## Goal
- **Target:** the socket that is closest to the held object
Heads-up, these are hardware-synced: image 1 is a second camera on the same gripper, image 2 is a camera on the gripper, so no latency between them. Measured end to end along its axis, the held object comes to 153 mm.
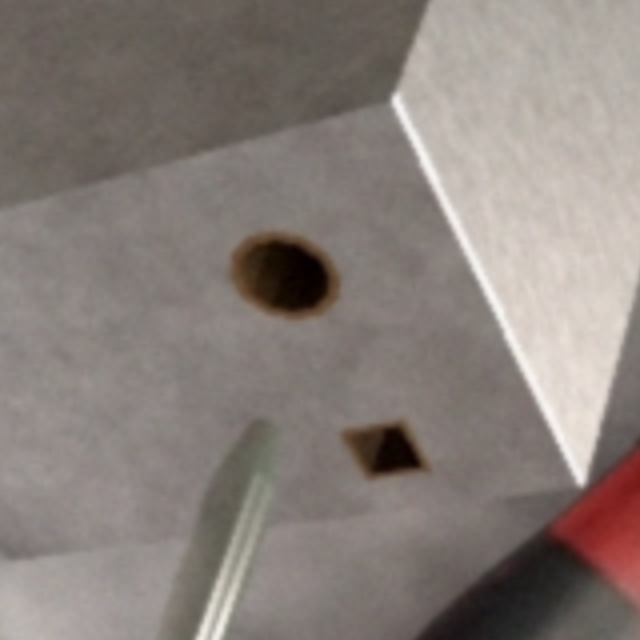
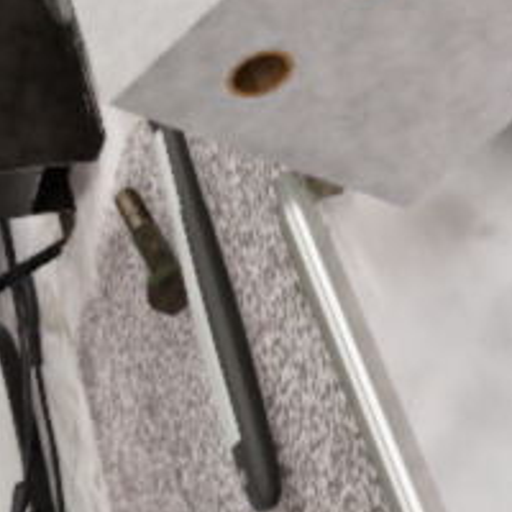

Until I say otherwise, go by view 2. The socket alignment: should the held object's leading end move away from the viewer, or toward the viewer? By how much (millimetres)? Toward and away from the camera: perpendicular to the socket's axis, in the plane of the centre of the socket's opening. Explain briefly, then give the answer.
View 2: leading end at (283, 180), socket at (260, 74)
View 1: leading end at (263, 430), socket at (284, 276)
Let g be the gap along the axis, d the offset away from view 2's camera, and s the offset to the right in view 2
s ≈ -2.3 mm
In view 2 it looks 12.0 mm out along the axis: 0.8 g + 0.59 d = 12.0
In view 1 it looks 2.6 mm across the axis (right is positive): -0.98 d + 0.2 s = 2.6
Solving: g = 17.3 mm, d = -3.1 mm
Answer: away, 3.1 mm
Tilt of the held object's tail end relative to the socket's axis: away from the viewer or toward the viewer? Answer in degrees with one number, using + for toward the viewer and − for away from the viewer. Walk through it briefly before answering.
If it were straight, the held object would be seen about 58° from end-on
It's seen about 57° from end-on
Its tail end leans 58 - 57 = 1° toward the viewer, so its leading end points away from the viewer
Answer: 1
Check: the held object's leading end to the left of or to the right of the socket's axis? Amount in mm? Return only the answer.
left, 2.3 mm
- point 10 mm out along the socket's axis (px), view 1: (248, 369)
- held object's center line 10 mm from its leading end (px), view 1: (226, 536)
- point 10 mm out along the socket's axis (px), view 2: (287, 136)
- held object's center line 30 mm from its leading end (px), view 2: (380, 418)
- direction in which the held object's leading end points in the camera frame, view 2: [-0.36, -0.66, 0.66]
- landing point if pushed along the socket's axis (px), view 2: (237, 67)
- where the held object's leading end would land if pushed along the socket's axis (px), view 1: (326, 263)
